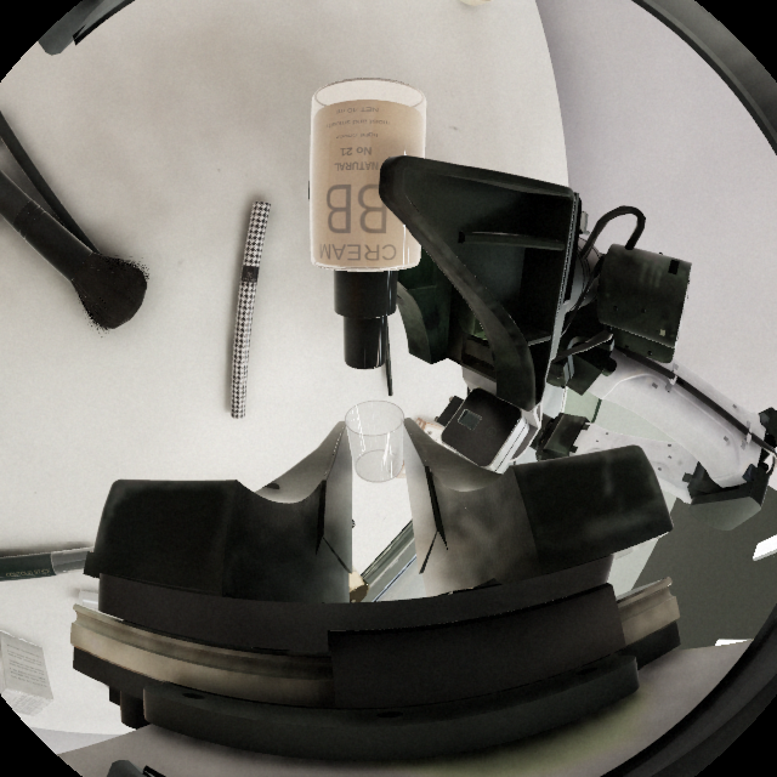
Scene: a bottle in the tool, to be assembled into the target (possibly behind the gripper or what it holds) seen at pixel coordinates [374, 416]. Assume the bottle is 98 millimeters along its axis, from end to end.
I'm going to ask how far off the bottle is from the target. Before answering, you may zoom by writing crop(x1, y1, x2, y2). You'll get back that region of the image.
crop(180, 140, 530, 490)
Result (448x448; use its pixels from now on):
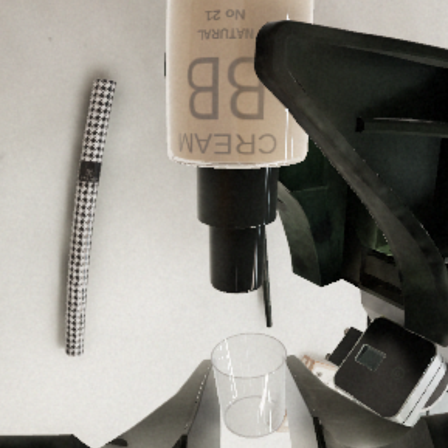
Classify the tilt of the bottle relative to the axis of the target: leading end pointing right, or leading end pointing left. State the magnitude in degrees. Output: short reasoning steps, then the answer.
Leading end at (236, 283)
50 mm back along its center line: (237, 112)
If it were straight, that would be at (223, 113)
The difference has a component of 14.0 px right
At about 3.84 px/mm, that's 14.0 / 3.84 = 3.6 mm
Its tail end leans asin(3.6 / 50) = 4° that way, so its leading end points left
Answer: 4° left
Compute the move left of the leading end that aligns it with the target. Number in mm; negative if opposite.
-1.8
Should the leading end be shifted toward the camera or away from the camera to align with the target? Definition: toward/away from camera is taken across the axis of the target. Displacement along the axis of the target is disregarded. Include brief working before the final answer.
Leading end at (236, 283), target at (248, 353)
Gap along the axis ≈ 16.6 mm
Pushed straight in, it lands at (240, 330)
Its miss has a component of 24.1 px away from the camera
Scale that way ≈ 1.85 px/mm
Offset = 24.1 / 1.85 = 13.0 mm
Answer: toward
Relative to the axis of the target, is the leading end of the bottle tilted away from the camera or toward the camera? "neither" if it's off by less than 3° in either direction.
neither
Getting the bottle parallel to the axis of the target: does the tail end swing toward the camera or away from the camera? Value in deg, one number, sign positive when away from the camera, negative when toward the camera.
-2
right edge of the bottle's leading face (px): (263, 283)
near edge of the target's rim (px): (250, 376)
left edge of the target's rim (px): (212, 356)
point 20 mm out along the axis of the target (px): (243, 293)
